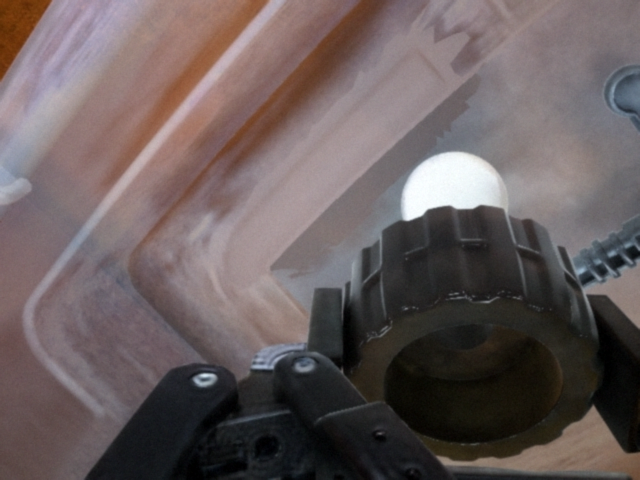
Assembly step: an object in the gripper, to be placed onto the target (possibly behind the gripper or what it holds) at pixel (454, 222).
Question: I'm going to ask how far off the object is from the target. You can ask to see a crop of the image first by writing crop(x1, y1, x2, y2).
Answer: crop(290, 140, 600, 450)
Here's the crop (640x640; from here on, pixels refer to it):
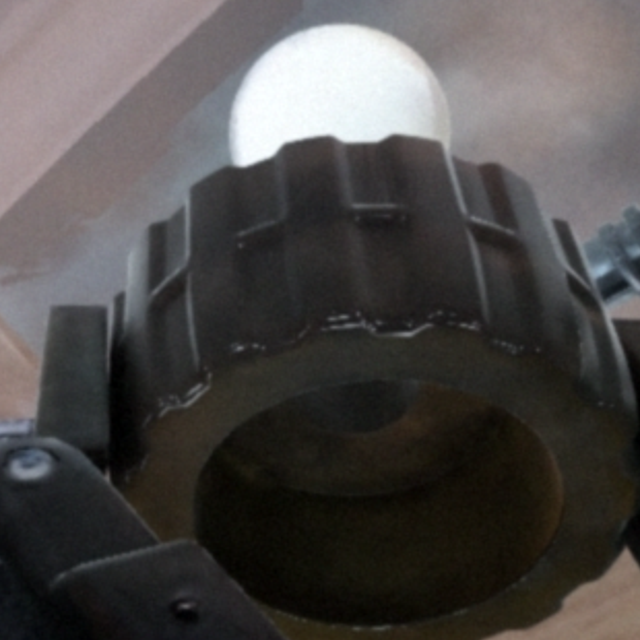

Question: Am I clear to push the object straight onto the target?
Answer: Not yet. Swing the object's back end 5° left and 14° to the near side, pivoting on its leading end. Shift the object 6.8 mm to the near side. Then slide it straight on.

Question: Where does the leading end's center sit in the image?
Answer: [345, 326]

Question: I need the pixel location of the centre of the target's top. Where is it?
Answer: [338, 170]

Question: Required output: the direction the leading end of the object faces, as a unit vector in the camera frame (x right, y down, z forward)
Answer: [0.08, -0.58, 0.81]

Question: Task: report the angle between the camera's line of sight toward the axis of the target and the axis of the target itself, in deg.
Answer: 21

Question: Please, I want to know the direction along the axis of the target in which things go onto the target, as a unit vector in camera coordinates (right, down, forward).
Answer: [0.19, -0.38, 0.91]

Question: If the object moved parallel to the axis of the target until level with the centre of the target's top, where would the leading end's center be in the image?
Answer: [343, 210]

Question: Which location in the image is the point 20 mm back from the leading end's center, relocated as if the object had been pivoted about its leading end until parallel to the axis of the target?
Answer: [346, 405]
